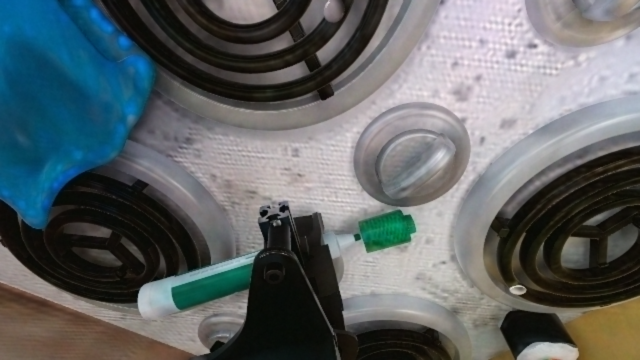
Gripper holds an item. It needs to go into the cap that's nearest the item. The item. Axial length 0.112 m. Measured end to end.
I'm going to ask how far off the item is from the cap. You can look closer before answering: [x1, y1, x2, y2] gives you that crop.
[290, 180, 390, 280]
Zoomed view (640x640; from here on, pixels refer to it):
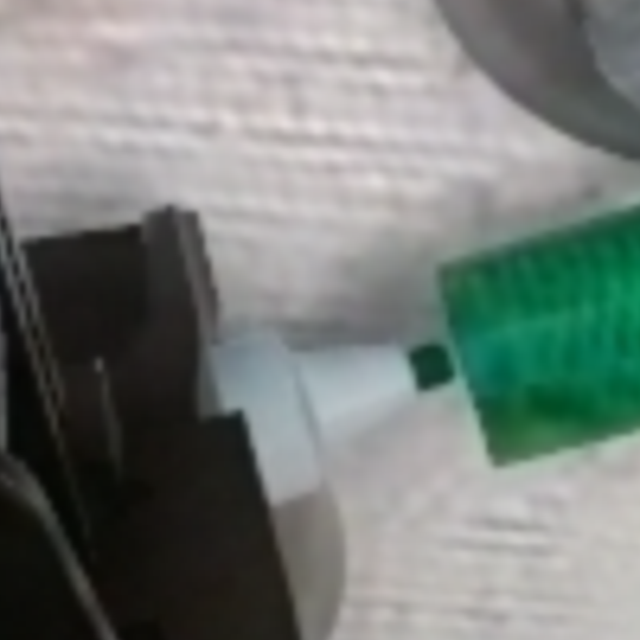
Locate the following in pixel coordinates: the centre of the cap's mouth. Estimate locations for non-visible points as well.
(461, 366)
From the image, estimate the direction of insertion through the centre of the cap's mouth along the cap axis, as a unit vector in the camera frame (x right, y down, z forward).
[0.95, -0.29, -0.09]
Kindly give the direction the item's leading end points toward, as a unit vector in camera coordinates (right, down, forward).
[0.96, -0.27, 0.10]
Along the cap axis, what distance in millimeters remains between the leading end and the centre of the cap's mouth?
0.9 mm
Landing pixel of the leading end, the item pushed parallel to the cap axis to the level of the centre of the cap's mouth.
(459, 358)
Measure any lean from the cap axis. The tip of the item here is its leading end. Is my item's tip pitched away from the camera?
Yes.
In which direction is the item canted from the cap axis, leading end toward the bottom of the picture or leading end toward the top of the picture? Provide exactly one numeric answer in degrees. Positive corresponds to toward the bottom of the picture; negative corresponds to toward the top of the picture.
-2
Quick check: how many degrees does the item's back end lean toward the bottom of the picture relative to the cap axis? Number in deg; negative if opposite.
2
